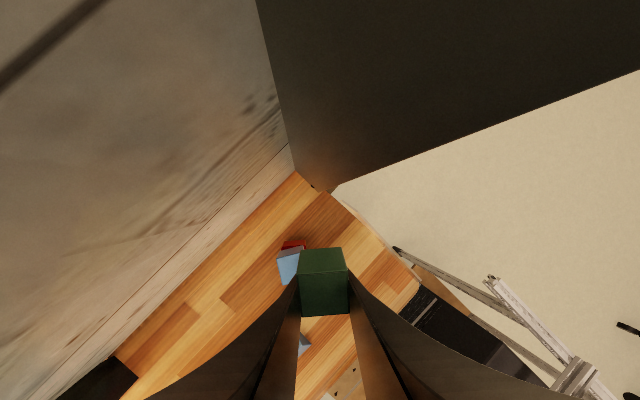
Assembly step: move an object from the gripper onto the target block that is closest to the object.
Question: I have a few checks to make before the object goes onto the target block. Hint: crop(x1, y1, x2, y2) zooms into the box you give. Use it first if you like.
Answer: crop(230, 180, 390, 340)
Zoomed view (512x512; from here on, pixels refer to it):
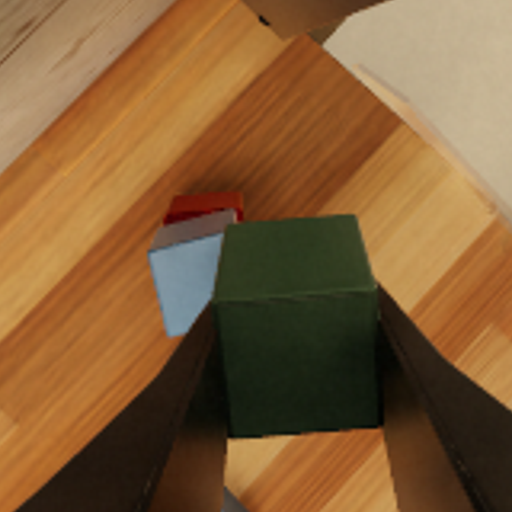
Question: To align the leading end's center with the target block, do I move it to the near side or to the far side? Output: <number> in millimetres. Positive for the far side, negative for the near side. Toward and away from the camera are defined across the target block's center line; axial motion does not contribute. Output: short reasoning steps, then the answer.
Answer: Leading end at (295, 275), target block at (201, 284)
Gap along the axis ≈ 61.8 mm
Pushed straight on, it lands at (274, 208)
Its miss has a component of 70.7 px to the near side
Scale that way ≈ 3.07 px/mm
Offset = 70.7 / 3.07 = 23.0 mm
=> +23.0
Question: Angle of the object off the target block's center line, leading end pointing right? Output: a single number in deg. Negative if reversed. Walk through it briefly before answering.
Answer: Leading end at (295, 275)
20 mm back along its center line: (298, 334)
If it were straight, that would be at (306, 313)
The difference has a component of 8.7 px left
At about 5.22 px/mm, that's 8.7 / 5.22 = 1.7 mm
Its back end leans asin(1.7 / 20) = 5° that way, so its leading end points right
=> +5
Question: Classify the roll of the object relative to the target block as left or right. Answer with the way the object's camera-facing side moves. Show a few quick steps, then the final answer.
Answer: Across its leading end, its midline runs from (230, 281) to (360, 270)
Matched to the target block, that would run from (231, 288) to (359, 262)
So it's rolled about 8° right
=> Right
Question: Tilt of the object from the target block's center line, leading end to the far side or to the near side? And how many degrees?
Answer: Near side, 12 degrees
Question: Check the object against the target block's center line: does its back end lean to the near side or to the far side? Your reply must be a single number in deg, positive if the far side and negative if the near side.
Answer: +12
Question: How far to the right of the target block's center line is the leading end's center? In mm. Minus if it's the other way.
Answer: +24.9
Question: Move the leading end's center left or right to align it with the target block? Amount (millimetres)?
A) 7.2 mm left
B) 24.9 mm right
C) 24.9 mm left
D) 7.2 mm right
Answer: C
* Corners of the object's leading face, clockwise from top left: (223, 221), (356, 210), (363, 327), (236, 337)
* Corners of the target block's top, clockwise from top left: (145, 251), (235, 228), (255, 316), (166, 340)
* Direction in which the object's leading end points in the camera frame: [-0.02, -0.22, 0.98]
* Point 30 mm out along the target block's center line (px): (195, 325)
